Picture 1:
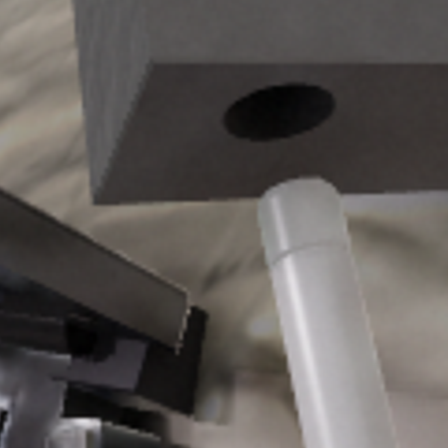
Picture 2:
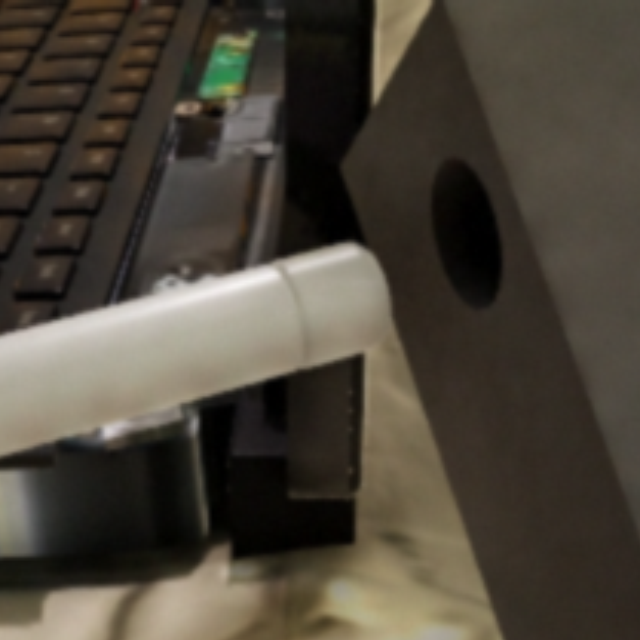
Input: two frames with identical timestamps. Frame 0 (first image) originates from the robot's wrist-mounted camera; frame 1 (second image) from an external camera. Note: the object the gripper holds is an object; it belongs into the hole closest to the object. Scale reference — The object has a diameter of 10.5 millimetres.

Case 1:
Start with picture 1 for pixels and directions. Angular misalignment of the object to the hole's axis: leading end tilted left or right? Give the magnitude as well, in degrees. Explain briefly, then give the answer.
Leading end at [295, 191]
30 mm back along its center line: [347, 428]
If it were straight, that would be at [341, 428]
The difference has a component of 5.5 px right
At about 8.71 px/mm, that's 5.5 / 8.71 = 0.6 mm
Its tail end leans asin(0.6 / 30) = 1° that way, so its leading end points left
=> 1 degree left

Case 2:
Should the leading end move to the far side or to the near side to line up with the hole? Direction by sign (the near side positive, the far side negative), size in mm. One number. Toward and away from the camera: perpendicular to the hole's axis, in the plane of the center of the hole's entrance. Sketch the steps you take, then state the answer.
Picture 1: leading end at [295, 191], hole at [279, 113]
Picture 2: leading end at [375, 291], hole at [465, 234]
Let g be the gap along the axis, d the offset away from picture 1's camera, and s the offset to the right in picture 1
s ≈ 0.1 mm
In picture 1 it looks 10.1 mm out along the axis: 0.89 g + 0.46 d = 10.1
In picture 2 it looks 3.3 mm across the axis (down is positive): 0.64 d + 0.77 s = 3.3
Solving: g = 8.7 mm, d = 5.0 mm
=> +5.0
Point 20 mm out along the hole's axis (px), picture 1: [308, 259]
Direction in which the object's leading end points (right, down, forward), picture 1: [-0.22, -0.82, 0.52]
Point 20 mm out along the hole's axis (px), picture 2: [270, 281]
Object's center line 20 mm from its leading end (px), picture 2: [179, 345]
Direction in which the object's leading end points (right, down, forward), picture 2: [0.92, -0.28, 0.28]
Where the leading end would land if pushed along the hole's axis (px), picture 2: [456, 271]
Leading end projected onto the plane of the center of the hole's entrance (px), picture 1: [283, 130]

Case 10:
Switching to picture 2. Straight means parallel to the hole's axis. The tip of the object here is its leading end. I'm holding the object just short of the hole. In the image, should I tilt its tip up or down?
Down

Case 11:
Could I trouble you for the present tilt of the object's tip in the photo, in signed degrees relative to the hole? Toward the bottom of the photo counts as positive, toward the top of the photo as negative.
-2°
